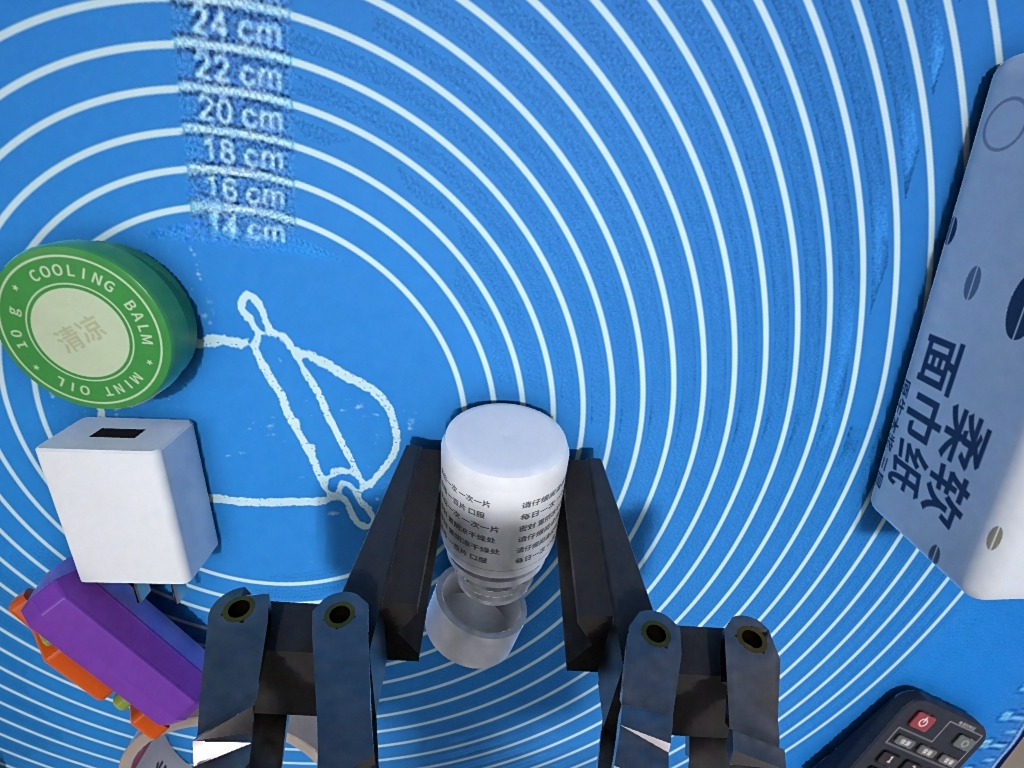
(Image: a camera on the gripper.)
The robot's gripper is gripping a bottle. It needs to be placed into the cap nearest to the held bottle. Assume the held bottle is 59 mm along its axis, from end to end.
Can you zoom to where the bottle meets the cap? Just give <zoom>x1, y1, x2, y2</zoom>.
<zoom>360, 410, 650, 700</zoom>
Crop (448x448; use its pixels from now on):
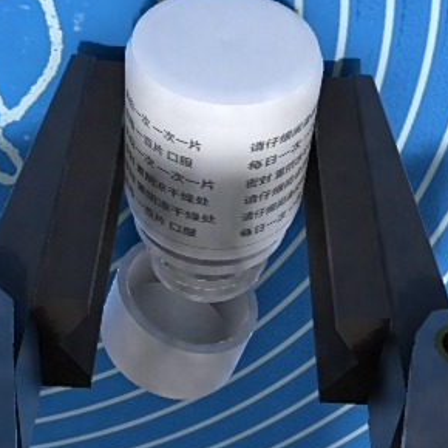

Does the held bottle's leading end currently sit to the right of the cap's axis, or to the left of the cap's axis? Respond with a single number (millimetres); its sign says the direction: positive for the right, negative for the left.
0.5

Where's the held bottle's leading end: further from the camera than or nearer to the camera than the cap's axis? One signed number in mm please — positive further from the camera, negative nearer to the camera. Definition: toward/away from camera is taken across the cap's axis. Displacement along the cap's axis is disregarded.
4.8

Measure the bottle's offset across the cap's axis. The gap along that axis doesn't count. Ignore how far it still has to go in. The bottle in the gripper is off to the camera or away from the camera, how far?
Away from the camera, 4.8 mm.

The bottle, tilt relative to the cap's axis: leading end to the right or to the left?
Right

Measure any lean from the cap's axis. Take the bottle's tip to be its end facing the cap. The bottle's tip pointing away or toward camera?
away

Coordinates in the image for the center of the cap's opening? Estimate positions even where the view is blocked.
x=189, y=289

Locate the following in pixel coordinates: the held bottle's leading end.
x=207, y=252

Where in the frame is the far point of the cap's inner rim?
x=206, y=249

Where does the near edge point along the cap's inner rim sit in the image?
x=169, y=335

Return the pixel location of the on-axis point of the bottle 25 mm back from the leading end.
x=214, y=171

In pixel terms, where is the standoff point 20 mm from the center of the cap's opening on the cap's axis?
x=219, y=219

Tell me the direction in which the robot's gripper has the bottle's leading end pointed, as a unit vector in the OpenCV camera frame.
[-0.08, 0.85, 0.52]

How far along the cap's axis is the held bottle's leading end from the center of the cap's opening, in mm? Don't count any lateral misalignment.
6.7 mm

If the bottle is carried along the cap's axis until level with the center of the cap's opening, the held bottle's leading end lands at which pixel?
x=197, y=275
